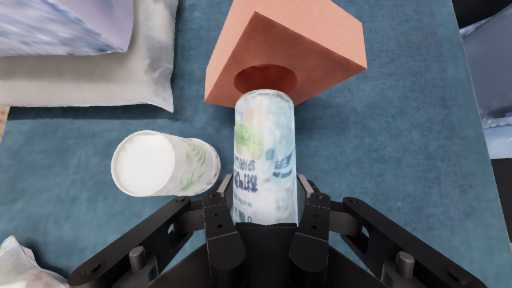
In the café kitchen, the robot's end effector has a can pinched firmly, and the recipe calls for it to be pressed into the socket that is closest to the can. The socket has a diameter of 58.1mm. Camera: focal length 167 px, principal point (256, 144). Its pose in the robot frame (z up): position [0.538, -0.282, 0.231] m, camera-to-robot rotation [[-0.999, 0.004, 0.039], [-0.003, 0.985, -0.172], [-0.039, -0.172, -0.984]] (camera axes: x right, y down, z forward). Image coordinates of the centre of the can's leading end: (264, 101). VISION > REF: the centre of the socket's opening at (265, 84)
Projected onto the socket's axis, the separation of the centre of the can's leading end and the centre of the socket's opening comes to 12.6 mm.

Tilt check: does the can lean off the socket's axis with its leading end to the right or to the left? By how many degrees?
0°
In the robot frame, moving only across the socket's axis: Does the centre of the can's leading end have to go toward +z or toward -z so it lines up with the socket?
+z
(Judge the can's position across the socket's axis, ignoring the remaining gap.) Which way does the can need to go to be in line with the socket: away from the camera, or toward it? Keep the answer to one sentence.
It needs to go toward the camera.
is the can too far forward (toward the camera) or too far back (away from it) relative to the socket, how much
too far back, 9 mm
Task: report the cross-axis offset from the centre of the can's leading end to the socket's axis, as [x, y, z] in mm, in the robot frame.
[-0.9, 0.0, 8.7]
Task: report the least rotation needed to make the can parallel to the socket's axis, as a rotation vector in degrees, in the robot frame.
[0, 0, 0]
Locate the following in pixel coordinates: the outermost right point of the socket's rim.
(297, 83)
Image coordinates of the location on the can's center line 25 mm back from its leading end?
(264, 126)
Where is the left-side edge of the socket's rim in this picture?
(234, 85)
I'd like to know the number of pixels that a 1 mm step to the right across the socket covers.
1.1
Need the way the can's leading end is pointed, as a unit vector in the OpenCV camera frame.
[0.00, -0.99, 0.17]
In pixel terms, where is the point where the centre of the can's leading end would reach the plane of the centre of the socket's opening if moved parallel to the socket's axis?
(264, 89)
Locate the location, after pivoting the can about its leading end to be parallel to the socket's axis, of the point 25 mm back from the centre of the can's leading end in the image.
(264, 126)
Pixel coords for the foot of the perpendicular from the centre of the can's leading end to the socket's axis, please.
(265, 97)
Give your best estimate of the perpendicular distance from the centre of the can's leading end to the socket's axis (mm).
9
